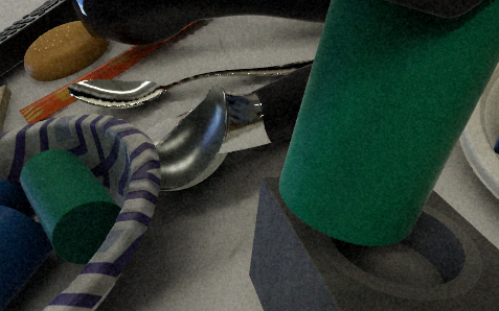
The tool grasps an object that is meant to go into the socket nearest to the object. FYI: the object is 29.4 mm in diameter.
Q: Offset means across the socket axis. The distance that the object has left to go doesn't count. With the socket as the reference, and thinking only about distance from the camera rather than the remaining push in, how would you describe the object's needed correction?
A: Further from the camera

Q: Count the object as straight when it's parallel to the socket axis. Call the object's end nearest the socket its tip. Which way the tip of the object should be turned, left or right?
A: It should be turned to the right.

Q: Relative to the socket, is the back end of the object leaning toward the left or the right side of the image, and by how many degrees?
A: Toward the right side, 6 degrees

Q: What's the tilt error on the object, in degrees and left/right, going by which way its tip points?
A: 6° left

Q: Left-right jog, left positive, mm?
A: -12.5 mm

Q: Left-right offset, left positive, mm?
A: 12.5 mm
